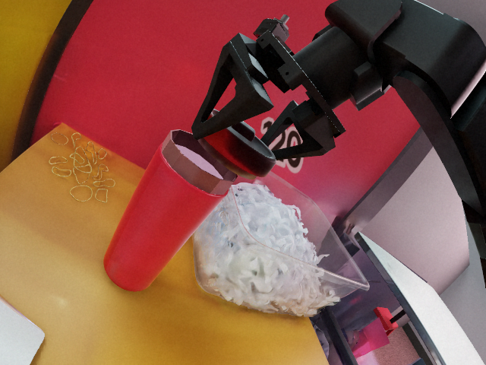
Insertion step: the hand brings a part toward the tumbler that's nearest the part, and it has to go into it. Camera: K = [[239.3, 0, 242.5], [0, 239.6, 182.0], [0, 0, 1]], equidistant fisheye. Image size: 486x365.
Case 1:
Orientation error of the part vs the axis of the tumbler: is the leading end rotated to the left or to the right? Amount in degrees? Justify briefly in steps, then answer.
Leading end at (226, 154)
30 mm back along its center line: (245, 130)
If it were straight, that would be at (245, 130)
The difference has a component of 0.2 px to the left
At about 1.06 px/mm, that's 0.2 / 1.06 = 0.2 mm
Its tail end leans asin(0.2 / 30) = 0° that way
So: 0°
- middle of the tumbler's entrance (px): (204, 154)
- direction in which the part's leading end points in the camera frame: [-0.60, 0.74, 0.30]
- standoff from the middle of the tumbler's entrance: 9.6 mm
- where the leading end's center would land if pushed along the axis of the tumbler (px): (220, 162)
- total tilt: 1°
